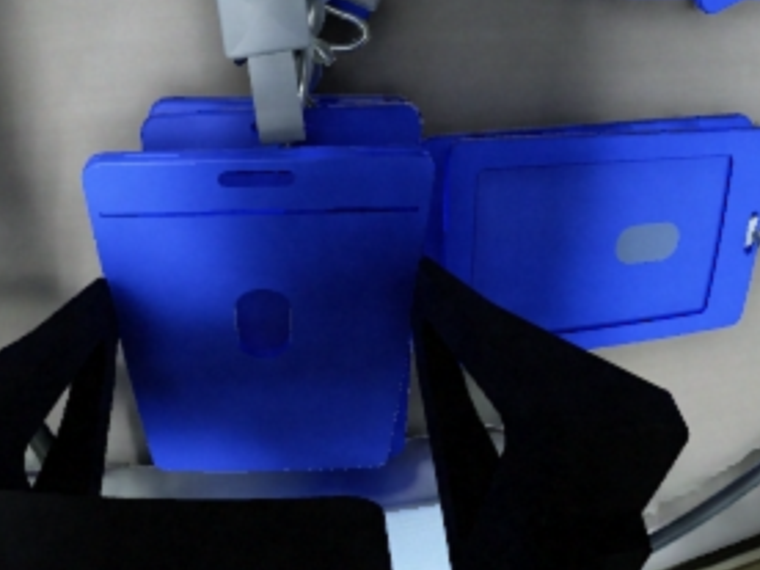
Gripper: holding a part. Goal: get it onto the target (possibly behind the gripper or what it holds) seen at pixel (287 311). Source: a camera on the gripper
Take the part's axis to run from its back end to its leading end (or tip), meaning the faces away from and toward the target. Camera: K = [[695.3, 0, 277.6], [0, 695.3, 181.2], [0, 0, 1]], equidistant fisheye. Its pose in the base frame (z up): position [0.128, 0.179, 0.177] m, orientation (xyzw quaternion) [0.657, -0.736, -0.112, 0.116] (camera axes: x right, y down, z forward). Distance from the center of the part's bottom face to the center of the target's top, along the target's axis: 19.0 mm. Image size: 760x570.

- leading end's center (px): [264, 339]
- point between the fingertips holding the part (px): [262, 290]
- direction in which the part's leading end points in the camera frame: [-0.01, -0.58, 0.82]
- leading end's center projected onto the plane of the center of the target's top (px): [264, 302]

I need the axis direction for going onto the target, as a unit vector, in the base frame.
[0.00, 0.00, -1.00]

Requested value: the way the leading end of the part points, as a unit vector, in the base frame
[0.28, -0.04, -0.96]

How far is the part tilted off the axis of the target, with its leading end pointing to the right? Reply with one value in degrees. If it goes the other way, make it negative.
1

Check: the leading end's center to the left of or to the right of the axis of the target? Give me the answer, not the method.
left

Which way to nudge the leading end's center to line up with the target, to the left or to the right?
right

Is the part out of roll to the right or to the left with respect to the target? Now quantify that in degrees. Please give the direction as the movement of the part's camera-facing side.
right, 1°

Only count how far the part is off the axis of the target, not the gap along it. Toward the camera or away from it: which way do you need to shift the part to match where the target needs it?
Away

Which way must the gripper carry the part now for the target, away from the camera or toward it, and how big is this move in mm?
Away from the camera, 3 mm.

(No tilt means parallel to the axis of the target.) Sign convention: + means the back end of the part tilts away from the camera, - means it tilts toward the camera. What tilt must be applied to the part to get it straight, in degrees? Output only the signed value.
-17

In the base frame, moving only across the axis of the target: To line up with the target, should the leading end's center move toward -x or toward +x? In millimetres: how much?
-x, 4 mm

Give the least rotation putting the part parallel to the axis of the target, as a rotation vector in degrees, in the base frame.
[2, 17, 0]

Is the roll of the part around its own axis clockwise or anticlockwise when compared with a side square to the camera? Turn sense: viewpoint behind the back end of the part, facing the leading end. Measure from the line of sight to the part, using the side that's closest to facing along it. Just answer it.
anticlockwise
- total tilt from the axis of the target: 17°
